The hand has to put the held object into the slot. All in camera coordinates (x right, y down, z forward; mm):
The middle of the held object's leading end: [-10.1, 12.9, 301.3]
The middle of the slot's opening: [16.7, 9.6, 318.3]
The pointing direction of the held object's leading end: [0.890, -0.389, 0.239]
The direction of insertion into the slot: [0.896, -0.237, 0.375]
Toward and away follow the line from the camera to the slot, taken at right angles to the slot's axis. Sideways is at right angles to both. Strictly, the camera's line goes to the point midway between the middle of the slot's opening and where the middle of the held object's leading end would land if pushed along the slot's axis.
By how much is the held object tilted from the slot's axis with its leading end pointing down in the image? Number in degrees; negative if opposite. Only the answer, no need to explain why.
-8
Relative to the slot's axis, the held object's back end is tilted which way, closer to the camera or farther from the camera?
Farther
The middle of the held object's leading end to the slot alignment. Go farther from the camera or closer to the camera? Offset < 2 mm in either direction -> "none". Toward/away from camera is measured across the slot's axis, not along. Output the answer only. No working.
Farther
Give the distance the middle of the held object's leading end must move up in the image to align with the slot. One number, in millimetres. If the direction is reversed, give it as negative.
-3.5
